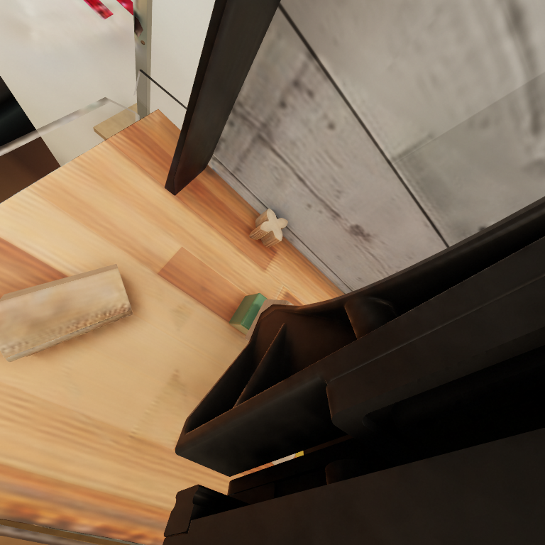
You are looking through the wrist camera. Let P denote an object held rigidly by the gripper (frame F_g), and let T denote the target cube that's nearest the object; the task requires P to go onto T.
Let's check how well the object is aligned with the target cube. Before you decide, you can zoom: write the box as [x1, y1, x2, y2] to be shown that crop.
[200, 270, 330, 400]
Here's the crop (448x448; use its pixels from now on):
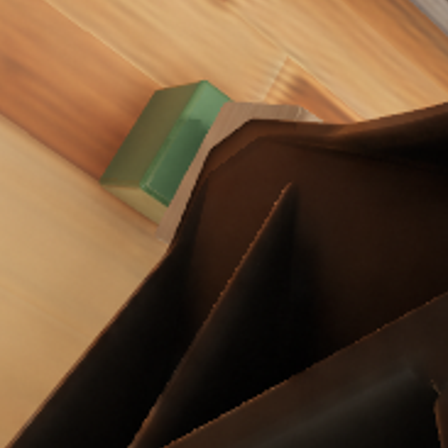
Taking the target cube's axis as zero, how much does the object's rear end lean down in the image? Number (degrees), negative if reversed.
6
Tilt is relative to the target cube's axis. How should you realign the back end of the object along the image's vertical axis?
Tilt it up
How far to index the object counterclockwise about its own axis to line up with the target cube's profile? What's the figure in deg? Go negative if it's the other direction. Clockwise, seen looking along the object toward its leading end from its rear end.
-4
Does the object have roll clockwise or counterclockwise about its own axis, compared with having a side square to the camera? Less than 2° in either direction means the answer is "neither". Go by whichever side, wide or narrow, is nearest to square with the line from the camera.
Clockwise
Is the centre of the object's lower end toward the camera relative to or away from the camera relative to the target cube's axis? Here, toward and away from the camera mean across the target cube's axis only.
Toward
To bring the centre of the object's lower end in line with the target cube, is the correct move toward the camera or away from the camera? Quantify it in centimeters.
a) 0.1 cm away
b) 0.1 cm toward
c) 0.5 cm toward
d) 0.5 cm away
d
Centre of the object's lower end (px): (247, 199)
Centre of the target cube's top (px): (220, 163)
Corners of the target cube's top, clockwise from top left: (205, 76), (291, 142), (235, 253), (138, 187)
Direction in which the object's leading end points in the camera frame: [-0.47, 0.08, 0.88]
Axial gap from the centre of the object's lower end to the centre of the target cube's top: 2.1 cm
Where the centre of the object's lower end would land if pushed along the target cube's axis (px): (199, 194)
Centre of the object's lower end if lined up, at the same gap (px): (268, 164)
